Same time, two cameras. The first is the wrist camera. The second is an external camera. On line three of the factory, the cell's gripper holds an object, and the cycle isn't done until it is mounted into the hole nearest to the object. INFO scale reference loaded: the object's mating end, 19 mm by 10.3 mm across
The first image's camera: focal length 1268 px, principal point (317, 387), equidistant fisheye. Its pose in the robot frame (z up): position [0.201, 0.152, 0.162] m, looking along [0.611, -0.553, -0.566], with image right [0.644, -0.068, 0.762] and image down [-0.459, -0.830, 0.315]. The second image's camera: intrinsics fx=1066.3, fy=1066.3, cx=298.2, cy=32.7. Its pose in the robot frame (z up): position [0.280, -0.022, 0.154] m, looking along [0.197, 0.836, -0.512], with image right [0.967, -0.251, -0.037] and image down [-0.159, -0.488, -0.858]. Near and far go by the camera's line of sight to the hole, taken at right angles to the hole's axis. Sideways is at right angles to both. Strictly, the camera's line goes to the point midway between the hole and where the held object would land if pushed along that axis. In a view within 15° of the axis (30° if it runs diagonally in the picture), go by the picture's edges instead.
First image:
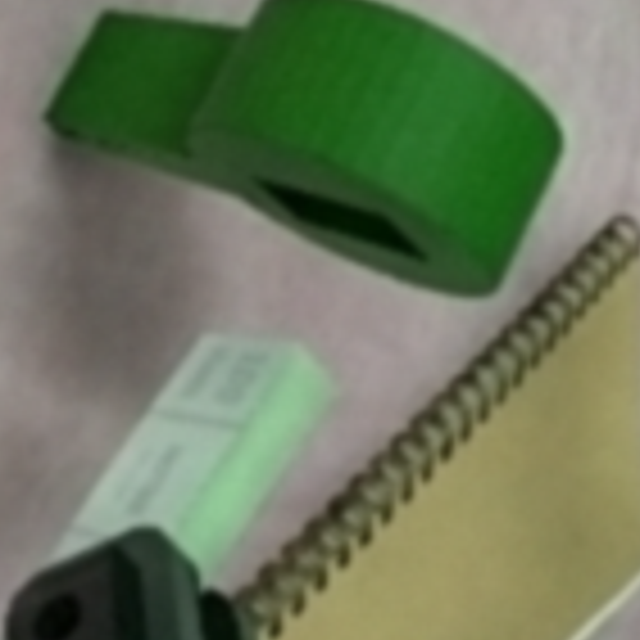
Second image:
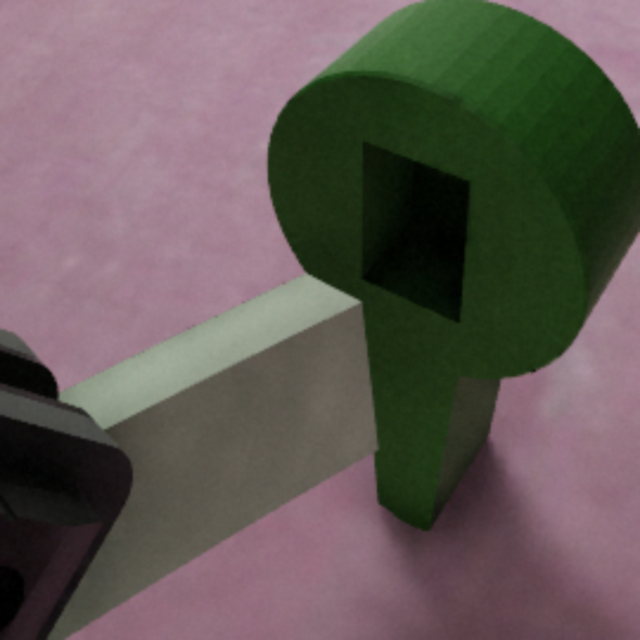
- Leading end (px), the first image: (269, 360)
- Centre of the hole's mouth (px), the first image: (339, 218)
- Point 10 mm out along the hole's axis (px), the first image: (306, 283)
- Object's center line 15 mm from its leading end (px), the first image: (212, 449)
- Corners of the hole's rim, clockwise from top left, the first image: (246, 174), (386, 215), (433, 264), (298, 221)
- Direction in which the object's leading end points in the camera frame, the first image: [0.48, -0.79, 0.38]
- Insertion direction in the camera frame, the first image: [0.44, -0.89, 0.10]
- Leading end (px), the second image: (341, 360)
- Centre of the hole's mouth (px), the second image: (412, 233)
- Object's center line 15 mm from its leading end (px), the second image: (235, 421)
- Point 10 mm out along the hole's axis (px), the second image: (372, 280)
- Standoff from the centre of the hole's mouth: 21.3 mm
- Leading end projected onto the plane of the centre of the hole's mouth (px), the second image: (430, 252)
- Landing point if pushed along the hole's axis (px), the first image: (338, 224)
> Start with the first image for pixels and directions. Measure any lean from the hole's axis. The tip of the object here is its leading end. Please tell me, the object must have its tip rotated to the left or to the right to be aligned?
To the left.
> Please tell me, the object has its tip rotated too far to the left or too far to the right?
Too far to the right.
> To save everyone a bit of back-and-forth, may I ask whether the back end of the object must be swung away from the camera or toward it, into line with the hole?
Away
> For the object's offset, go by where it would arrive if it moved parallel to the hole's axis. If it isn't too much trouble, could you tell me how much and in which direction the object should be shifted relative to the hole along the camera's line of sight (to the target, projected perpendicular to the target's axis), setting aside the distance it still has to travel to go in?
3.3 mm toward the camera
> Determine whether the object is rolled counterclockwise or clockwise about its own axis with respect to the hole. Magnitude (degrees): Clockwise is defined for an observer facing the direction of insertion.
14° counterclockwise
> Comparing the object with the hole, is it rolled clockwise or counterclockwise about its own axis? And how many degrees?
14° counterclockwise
